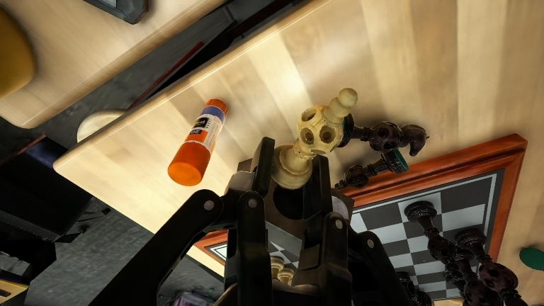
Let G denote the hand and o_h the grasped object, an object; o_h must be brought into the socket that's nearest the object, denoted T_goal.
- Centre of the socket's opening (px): (293,198)
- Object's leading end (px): (287,168)
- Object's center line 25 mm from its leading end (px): (304,147)
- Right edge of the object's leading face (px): (308,171)
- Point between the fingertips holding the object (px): (290,154)
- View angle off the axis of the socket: 29°
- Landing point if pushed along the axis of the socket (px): (276,186)
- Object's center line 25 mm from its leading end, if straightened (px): (301,145)

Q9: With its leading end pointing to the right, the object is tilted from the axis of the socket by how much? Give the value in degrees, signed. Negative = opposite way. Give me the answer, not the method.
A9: -4

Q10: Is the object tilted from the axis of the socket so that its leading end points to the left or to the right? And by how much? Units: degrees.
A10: Left, 4°

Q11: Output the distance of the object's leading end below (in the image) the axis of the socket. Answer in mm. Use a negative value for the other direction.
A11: -8.0

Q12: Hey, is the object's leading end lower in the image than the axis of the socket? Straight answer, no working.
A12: No

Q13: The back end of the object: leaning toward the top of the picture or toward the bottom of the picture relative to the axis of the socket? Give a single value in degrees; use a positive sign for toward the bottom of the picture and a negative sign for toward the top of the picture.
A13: 2

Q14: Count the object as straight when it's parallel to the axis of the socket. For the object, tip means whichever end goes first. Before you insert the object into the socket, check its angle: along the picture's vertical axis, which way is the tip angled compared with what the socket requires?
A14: Up

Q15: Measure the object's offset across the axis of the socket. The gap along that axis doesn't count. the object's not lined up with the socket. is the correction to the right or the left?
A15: to the right

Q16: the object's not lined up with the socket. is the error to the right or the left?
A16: to the left
